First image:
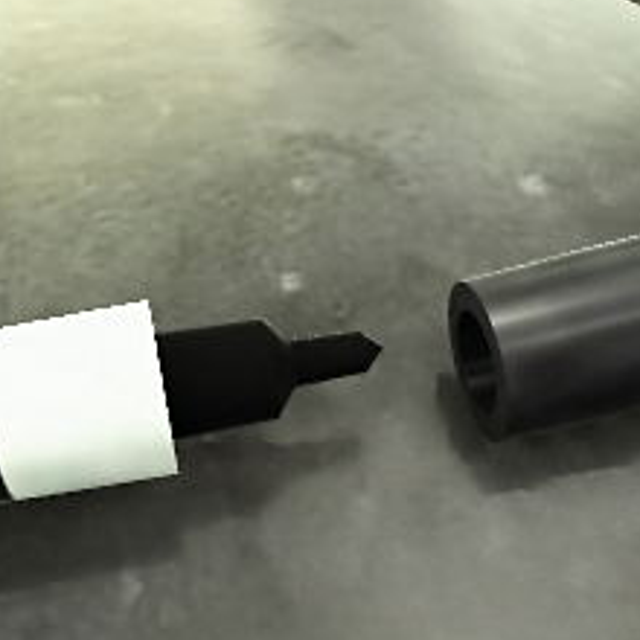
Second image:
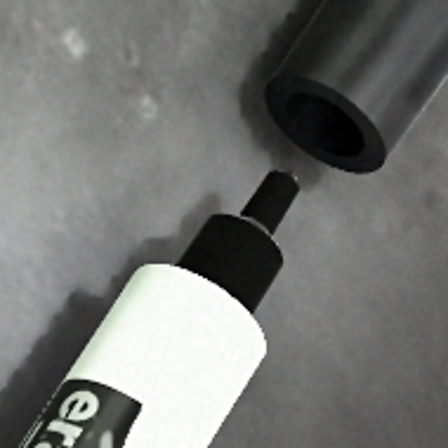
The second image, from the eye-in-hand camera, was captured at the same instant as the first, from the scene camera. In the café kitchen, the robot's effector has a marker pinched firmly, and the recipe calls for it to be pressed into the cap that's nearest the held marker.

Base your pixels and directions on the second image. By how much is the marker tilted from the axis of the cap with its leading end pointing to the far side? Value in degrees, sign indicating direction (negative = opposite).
3.5
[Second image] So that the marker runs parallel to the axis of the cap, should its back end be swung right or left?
Left
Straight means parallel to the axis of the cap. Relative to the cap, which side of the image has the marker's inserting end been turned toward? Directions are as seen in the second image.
Left
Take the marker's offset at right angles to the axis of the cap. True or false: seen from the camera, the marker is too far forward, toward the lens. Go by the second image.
True
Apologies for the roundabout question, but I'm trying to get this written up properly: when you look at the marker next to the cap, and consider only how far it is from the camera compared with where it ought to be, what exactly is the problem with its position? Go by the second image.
It's too close to the camera
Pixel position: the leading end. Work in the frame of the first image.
x=382, y=347
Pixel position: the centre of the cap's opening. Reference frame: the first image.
x=476, y=362
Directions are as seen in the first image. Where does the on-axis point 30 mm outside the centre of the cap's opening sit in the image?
x=173, y=434
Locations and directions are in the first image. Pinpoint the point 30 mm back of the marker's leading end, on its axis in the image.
x=66, y=404
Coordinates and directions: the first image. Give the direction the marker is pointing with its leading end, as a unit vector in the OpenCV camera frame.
[0.97, -0.17, 0.15]
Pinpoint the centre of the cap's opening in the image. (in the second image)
x=324, y=125
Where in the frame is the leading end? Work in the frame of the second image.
x=291, y=169
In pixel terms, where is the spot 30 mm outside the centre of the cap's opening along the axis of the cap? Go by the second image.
x=182, y=326
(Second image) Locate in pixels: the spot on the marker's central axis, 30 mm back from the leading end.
x=154, y=383
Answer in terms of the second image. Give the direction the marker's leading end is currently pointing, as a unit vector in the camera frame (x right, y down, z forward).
[0.47, -0.67, 0.58]
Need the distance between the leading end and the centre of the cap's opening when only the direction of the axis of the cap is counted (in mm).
9 mm
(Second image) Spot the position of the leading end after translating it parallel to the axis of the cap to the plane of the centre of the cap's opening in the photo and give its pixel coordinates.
x=332, y=111
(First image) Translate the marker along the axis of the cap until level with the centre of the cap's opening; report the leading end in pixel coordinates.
x=471, y=327
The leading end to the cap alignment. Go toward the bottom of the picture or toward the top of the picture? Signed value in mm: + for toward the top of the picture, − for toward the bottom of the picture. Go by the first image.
-3
